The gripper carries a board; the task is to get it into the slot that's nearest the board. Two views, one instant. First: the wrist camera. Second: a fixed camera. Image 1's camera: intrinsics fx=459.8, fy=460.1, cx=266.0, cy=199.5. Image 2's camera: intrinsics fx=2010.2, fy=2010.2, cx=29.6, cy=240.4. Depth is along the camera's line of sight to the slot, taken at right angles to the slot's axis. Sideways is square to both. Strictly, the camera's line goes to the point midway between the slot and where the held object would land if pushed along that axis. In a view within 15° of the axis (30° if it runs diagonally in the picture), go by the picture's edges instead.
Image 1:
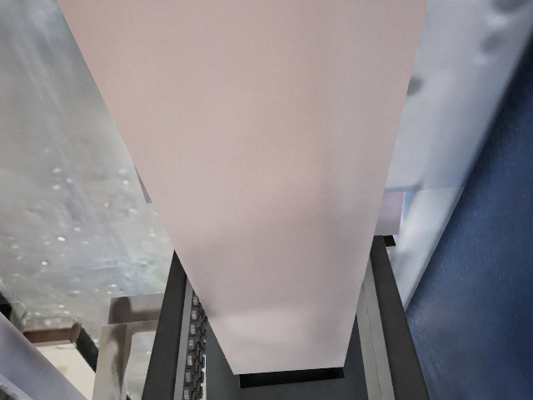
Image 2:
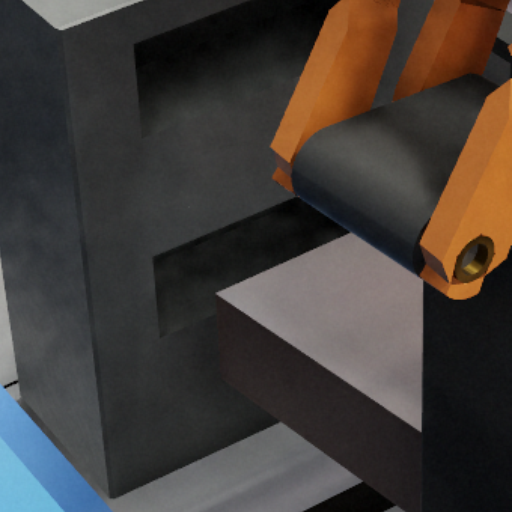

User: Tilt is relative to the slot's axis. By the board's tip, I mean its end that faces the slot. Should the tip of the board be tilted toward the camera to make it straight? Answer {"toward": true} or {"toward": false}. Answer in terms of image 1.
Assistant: {"toward": true}

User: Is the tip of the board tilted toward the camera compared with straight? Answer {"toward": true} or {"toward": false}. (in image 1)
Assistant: {"toward": false}

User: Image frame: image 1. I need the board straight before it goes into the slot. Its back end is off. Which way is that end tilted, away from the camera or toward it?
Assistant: Toward the camera.

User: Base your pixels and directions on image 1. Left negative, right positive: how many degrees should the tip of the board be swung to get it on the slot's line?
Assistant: -3.6°

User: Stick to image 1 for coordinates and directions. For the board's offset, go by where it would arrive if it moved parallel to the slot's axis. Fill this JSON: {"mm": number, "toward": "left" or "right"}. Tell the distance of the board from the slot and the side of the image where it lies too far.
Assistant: {"mm": 1.8, "toward": "left"}

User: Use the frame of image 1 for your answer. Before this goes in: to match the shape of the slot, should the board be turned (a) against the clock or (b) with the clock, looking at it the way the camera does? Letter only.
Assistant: a
